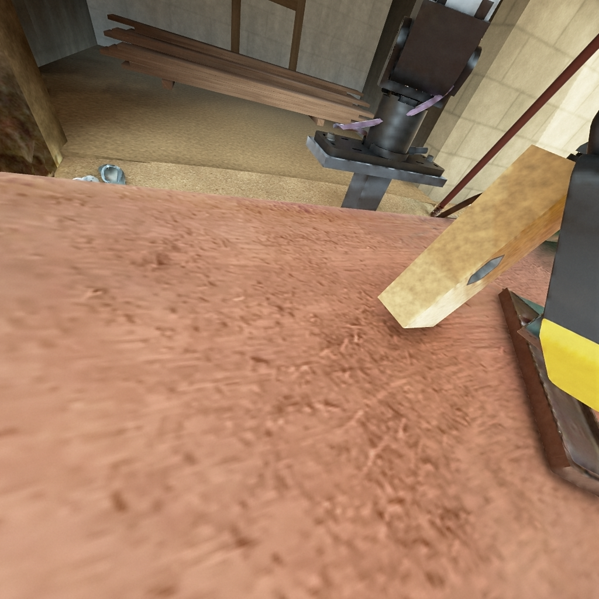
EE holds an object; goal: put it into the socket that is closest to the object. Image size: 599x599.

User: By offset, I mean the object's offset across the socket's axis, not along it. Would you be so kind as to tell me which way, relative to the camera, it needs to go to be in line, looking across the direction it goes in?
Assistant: Away from the camera
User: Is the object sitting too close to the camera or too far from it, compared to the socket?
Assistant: Too close
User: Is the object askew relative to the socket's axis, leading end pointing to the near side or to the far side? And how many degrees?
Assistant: Near side, 4 degrees
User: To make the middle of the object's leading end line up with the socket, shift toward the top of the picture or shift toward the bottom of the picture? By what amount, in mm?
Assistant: Up, 3.0 mm
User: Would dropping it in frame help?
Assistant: No
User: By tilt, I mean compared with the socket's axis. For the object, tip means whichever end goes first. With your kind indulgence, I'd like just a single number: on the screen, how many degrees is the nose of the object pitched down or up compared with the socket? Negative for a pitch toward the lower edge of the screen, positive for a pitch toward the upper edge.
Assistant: -3°
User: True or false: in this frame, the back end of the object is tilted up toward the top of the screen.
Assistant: True
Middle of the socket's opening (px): (484, 270)
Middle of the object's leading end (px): (532, 320)
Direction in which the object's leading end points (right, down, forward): [-0.51, -0.70, 0.51]
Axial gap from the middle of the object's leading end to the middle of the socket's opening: 26.0 mm
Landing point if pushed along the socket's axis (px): (473, 272)
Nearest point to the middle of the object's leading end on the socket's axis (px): (541, 315)
